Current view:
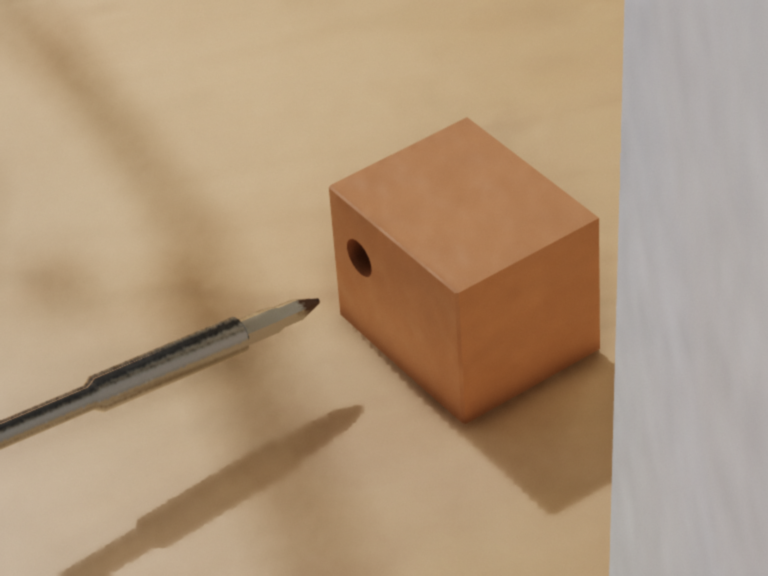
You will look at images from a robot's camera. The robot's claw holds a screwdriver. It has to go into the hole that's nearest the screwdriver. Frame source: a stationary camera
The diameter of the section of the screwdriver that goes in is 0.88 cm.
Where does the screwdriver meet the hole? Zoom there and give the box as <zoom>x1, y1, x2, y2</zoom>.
<zoom>170, 220, 410, 460</zoom>
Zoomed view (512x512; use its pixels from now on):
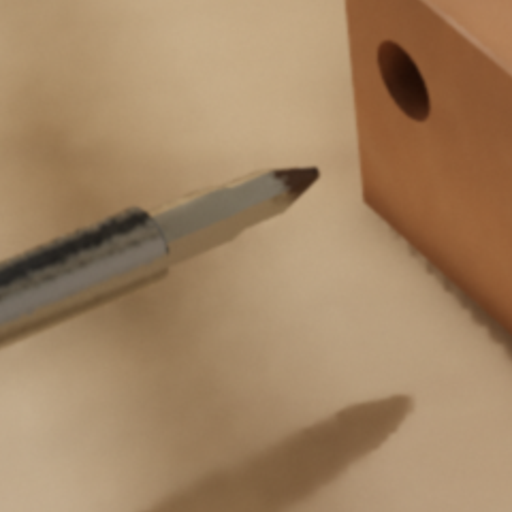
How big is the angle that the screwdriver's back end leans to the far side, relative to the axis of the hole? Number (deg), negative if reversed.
-3.6
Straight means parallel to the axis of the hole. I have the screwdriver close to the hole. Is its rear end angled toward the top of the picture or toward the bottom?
Top
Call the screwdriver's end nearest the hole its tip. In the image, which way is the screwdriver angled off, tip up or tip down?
Tip down
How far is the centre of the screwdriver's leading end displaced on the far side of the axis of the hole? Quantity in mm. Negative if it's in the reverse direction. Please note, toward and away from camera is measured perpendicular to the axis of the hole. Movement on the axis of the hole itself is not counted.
2.1
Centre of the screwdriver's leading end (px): (316, 172)
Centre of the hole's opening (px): (403, 81)
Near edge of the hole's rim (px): (420, 72)
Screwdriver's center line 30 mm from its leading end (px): (85, 269)
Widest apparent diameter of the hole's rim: 90 px
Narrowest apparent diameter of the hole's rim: 37 px
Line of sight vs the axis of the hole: 65.8°
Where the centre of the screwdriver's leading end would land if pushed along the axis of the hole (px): (415, 120)
